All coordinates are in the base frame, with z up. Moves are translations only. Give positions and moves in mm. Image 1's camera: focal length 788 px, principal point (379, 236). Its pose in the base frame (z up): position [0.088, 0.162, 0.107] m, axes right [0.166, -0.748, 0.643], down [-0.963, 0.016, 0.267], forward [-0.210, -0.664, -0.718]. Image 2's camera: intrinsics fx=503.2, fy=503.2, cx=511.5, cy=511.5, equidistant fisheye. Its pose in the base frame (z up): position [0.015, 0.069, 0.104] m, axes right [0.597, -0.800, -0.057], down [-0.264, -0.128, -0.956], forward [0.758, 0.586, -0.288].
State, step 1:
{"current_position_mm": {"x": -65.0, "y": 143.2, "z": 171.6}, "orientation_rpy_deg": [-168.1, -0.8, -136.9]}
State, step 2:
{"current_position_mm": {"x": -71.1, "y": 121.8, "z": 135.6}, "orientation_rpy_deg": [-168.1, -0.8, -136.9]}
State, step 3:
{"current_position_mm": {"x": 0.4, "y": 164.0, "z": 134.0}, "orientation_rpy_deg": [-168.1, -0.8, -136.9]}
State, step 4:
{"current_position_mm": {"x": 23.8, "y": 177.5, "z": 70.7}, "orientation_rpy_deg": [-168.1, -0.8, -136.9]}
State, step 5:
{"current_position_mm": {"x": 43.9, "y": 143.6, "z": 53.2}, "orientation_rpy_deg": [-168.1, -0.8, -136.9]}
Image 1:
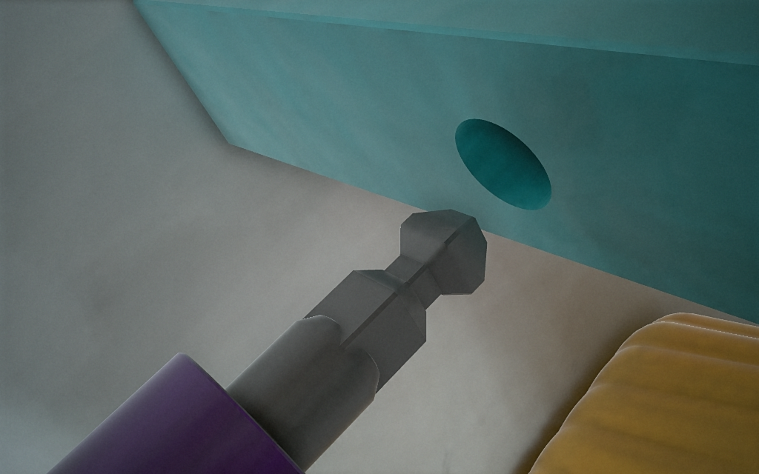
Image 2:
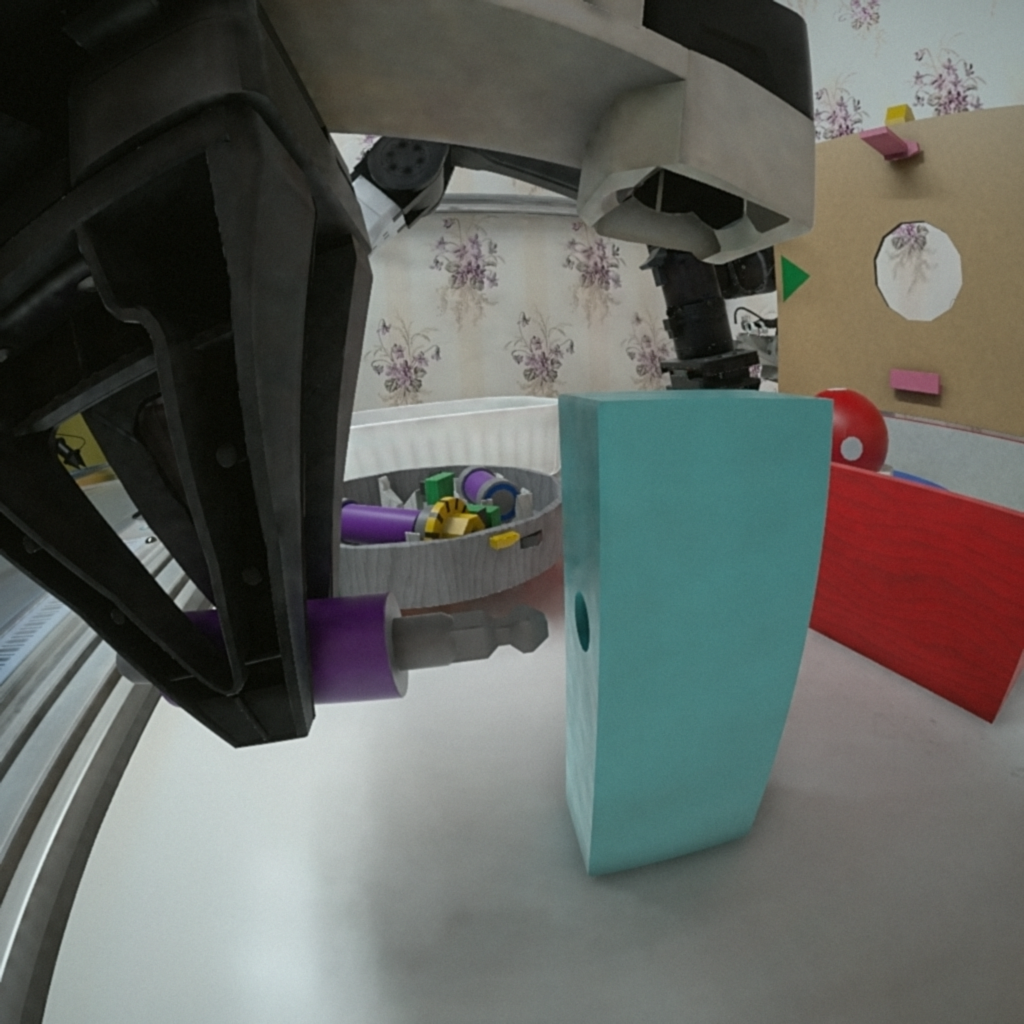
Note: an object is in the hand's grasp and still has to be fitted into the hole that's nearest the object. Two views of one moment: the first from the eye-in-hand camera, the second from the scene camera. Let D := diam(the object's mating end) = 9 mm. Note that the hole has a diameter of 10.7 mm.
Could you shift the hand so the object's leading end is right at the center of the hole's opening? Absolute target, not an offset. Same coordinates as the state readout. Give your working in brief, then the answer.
Now at {"x": 43.9, "y": 143.6, "z": 53.2}
Move by {"x": 5.2, "y": -3.7, "z": -0.9}
x: 43.9 + 5.2 = 49.1
y: 143.6 - 3.7 = 139.9
z: 53.2 - 0.9 = 52.3
=> {"x": 49.1, "y": 139.9, "z": 52.3}
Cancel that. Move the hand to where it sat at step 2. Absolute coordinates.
{"x": -71.1, "y": 121.8, "z": 135.6}
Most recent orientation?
[-168.1, -0.8, -136.9]
